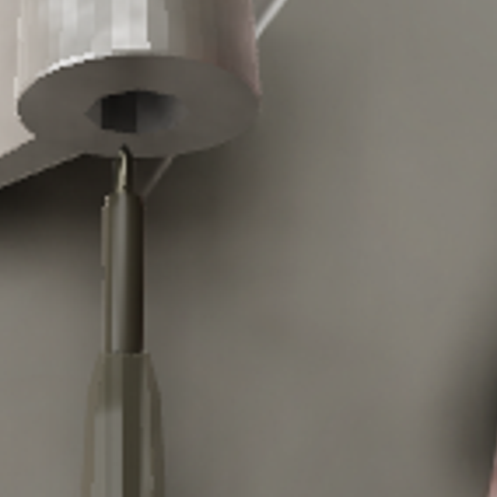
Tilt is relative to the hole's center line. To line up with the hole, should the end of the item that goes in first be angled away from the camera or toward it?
away

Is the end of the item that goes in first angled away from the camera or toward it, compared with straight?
toward

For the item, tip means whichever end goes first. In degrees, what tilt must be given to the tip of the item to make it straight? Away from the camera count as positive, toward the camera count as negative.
+13°

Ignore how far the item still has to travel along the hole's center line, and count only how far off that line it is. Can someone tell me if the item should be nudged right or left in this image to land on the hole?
It should be nudged right.

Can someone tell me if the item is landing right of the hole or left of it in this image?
It's landing left of it.

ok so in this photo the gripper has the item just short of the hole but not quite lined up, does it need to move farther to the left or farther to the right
farther to the right

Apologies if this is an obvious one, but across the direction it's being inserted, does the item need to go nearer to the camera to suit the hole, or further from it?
nearer

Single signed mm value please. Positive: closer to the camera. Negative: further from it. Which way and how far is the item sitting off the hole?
-7.9
